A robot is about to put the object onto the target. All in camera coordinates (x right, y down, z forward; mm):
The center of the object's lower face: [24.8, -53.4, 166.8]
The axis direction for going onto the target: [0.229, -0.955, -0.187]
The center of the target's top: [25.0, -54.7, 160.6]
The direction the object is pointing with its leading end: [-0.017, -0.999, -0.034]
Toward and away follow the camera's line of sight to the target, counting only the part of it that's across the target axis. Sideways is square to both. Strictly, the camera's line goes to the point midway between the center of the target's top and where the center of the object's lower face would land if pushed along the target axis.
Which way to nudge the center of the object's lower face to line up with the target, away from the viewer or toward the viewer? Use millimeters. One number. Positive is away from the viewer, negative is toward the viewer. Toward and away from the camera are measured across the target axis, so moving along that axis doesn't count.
-5.8
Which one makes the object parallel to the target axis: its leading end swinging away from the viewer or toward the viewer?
toward
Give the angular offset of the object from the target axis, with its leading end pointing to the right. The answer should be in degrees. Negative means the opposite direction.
-15
